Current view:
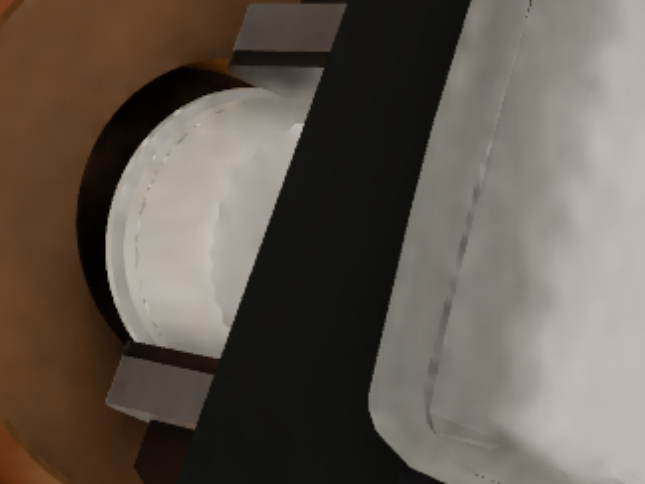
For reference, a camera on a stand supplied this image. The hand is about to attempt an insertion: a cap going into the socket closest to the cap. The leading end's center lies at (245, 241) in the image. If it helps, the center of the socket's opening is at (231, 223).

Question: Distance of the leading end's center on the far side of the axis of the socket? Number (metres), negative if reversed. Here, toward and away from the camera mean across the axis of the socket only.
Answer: 0.0003
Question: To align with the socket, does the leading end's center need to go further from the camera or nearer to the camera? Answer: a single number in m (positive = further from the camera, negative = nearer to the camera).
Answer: -0.0003
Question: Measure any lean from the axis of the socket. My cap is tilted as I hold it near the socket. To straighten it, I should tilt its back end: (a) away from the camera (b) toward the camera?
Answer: b
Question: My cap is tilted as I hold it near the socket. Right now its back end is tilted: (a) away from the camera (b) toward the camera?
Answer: a
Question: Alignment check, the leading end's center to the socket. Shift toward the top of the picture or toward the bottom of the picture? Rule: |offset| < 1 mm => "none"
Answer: Up
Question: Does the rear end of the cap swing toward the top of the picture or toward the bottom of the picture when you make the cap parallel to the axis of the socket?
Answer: Up
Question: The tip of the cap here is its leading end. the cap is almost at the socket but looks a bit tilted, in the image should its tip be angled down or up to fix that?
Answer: its tip should be angled down.
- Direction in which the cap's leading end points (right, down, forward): [-0.42, -0.06, 0.91]
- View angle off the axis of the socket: 24.3°
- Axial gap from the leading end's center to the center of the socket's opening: 0.0022 m
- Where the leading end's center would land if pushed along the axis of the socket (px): (236, 242)
